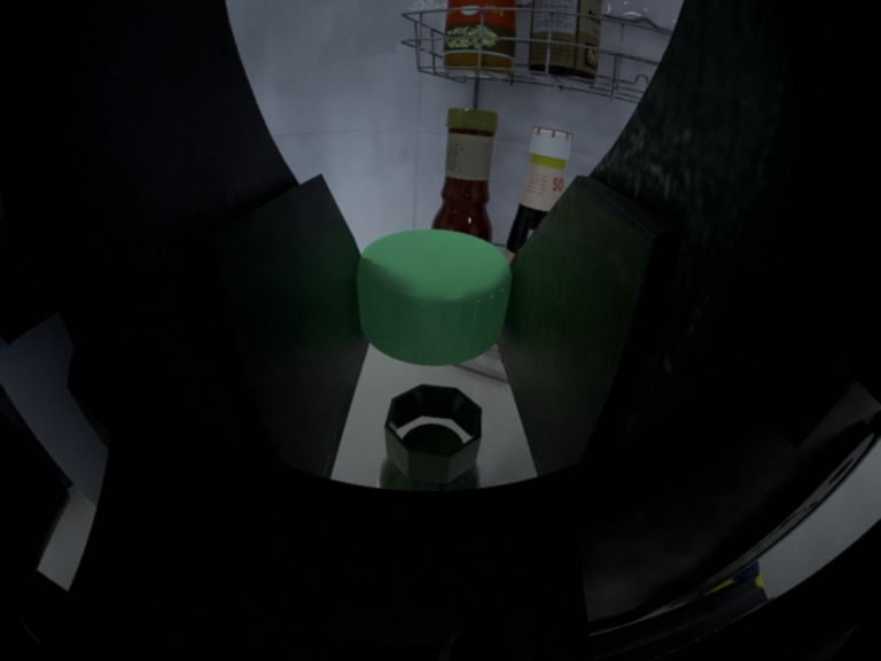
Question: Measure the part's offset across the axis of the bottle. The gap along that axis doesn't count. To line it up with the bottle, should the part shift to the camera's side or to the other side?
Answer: the camera's side
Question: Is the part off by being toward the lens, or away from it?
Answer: Away from the lens, 3 mm.
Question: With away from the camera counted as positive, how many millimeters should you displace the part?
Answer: -3 mm
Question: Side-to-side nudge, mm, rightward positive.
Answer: 3 mm
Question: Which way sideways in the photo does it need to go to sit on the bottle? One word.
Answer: right
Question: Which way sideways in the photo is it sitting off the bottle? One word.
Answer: left
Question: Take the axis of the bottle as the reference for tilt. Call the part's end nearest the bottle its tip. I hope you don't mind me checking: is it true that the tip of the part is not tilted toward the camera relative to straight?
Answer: Yes
